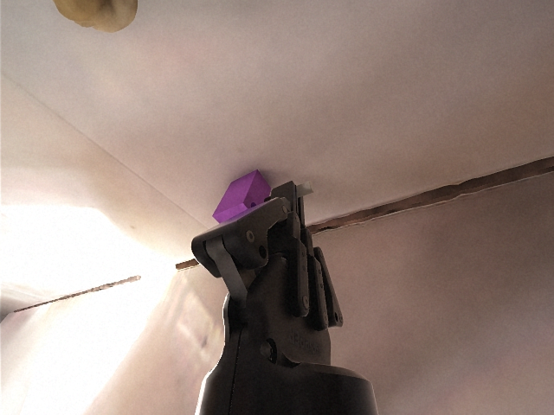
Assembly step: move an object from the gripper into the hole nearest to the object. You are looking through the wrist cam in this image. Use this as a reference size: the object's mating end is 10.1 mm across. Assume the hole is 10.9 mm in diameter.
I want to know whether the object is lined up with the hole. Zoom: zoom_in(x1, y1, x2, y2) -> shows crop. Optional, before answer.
zoom_in(210, 160, 310, 260)
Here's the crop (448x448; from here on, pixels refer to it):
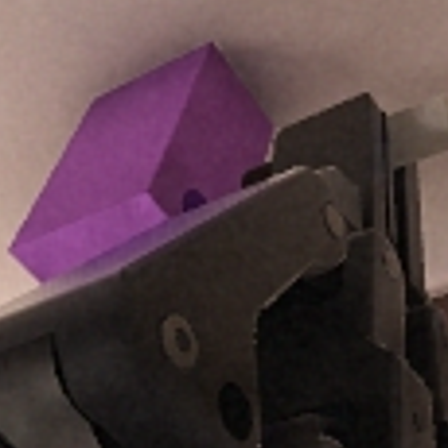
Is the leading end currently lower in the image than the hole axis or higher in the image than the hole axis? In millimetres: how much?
0.4 mm lower
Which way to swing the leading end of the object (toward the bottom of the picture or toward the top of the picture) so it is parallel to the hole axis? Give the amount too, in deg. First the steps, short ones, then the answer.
Leading end at [254, 193]
30 mm back along its center line: [384, 142]
If it were straight, that would be at [384, 142]
The difference has a component of 0.3 px toward the top of the picture
At about 5.28 px/mm, that's 0.3 / 5.28 = 0.1 mm
Its tail end leans asin(0.1 / 30) = 0° that way
Answer: 0°
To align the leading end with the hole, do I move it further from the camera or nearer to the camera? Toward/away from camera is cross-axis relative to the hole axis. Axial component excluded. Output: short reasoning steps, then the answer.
Leading end at [254, 193], hole at [198, 213]
Gap along the axis ≈ 16.0 mm
Pushed straight in, it lands at [191, 218]
Its miss has a component of 8.3 px nearer to the camera
Scale that way ≈ 2.56 px/mm
Offset = 8.3 / 2.56 = 3.2 mm
Answer: Further
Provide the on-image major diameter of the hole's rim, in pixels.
51
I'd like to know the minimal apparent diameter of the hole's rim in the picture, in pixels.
27
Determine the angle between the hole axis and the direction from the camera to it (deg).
58
